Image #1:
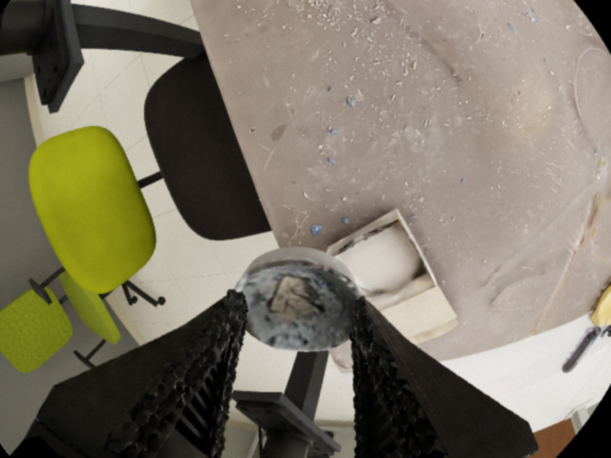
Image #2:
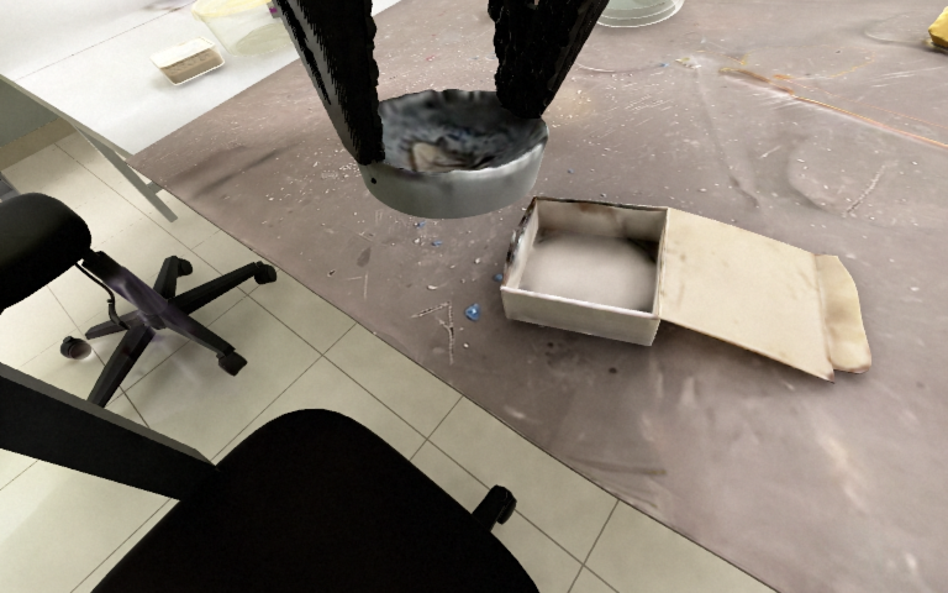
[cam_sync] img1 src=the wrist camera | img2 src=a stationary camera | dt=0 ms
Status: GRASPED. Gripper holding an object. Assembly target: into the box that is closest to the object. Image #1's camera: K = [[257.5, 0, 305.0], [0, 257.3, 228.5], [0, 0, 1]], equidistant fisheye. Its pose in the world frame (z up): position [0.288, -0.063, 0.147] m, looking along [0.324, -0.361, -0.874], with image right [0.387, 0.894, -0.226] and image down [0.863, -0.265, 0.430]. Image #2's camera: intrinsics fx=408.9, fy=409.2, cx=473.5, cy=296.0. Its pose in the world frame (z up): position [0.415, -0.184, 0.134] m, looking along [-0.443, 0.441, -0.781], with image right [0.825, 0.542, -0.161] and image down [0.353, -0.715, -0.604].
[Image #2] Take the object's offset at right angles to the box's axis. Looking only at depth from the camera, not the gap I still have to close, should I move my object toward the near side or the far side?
Toward the far side.

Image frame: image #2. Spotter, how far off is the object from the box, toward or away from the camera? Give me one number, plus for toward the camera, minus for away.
+8.5 mm

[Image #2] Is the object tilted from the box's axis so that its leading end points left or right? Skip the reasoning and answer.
left

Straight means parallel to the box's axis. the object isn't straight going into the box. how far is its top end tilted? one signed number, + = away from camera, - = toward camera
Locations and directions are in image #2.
+6°

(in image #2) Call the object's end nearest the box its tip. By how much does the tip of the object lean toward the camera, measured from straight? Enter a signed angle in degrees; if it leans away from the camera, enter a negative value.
6°

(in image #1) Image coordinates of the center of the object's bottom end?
(298, 294)

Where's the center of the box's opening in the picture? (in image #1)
(382, 275)

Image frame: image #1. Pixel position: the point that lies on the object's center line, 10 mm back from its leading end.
(297, 310)

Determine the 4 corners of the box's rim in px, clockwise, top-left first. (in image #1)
(324, 261), (399, 221), (436, 287), (367, 317)

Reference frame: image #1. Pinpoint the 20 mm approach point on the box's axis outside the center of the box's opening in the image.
(383, 297)

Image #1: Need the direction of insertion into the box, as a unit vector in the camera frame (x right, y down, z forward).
[0.23, -0.43, 0.87]

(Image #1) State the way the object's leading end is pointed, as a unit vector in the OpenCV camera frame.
[0.04, -0.44, 0.90]

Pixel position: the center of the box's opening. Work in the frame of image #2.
(588, 247)

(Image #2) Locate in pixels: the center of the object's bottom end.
(449, 171)

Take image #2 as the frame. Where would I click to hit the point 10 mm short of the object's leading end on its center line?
(448, 137)

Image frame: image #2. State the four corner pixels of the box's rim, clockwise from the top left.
(536, 197), (669, 209), (658, 314), (502, 288)

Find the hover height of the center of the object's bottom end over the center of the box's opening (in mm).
45.2 mm

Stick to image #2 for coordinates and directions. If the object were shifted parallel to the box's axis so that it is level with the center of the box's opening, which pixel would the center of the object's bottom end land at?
(474, 274)

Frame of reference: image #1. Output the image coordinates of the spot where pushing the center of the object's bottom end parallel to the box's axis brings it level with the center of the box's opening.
(318, 243)

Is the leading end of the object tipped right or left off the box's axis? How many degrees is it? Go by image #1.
left, 11°
